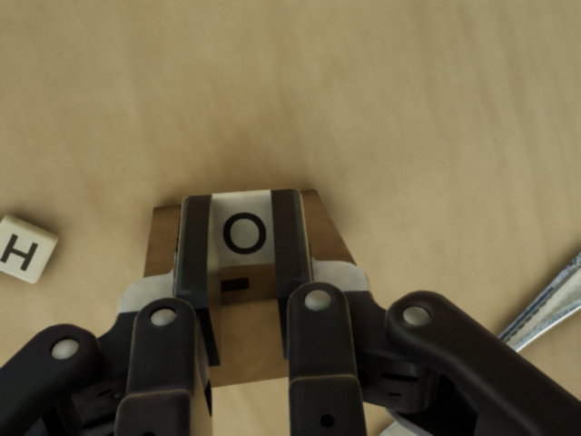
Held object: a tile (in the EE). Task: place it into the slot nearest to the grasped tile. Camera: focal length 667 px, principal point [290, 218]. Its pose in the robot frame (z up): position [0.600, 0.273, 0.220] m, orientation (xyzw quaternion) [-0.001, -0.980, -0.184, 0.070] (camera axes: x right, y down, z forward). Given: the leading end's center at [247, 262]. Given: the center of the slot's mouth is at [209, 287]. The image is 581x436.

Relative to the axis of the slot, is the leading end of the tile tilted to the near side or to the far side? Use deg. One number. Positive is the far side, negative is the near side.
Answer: -1

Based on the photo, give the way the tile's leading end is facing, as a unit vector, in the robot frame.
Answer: [-0.09, 1.00, 0.01]

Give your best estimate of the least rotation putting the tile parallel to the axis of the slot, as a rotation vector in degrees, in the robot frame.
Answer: [-1, 0, 0]

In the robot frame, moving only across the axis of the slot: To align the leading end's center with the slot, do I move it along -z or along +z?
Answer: +z

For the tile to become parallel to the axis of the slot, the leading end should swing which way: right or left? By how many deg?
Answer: 0°

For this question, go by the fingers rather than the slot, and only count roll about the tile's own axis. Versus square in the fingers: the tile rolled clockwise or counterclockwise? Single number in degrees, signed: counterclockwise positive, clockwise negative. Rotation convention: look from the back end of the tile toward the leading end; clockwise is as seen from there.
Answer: -1

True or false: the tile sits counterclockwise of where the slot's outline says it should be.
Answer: False.

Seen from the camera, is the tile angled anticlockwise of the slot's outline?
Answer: No

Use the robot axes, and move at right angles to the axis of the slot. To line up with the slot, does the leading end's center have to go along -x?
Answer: No

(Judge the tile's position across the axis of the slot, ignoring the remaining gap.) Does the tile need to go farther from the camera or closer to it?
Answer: Closer to the camera, by 1 mm.

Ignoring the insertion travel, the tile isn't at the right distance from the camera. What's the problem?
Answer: It's too far from the camera.
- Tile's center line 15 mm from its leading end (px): [242, 208]
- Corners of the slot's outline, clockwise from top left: [169, 287], [248, 277], [250, 288], [169, 299]
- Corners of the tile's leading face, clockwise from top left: [212, 261], [283, 255], [283, 263], [210, 268]
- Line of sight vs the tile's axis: 66°
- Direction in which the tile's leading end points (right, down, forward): [0.07, 0.93, 0.36]
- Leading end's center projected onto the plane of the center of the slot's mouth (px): [249, 280]
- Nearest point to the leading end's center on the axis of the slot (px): [207, 269]
